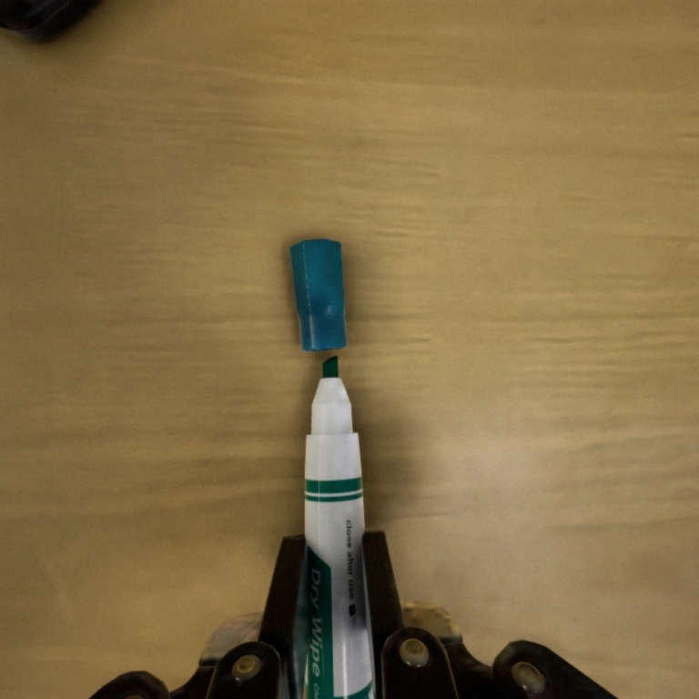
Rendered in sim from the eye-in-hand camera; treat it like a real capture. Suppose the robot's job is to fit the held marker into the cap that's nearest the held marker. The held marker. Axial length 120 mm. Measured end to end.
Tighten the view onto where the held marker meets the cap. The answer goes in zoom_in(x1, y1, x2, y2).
zoom_in(260, 310, 380, 430)
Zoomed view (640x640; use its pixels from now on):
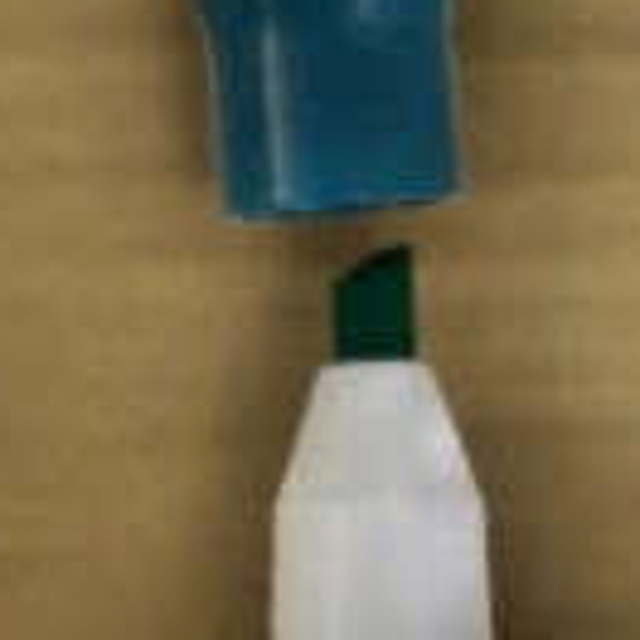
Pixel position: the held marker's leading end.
(380, 243)
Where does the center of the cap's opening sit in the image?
(344, 209)
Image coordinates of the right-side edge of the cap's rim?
(453, 199)
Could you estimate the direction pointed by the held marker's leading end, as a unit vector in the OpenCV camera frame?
[-0.04, -0.98, 0.20]
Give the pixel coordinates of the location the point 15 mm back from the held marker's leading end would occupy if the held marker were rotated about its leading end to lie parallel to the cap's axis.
(402, 495)
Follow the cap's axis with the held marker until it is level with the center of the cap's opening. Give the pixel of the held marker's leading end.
(377, 207)
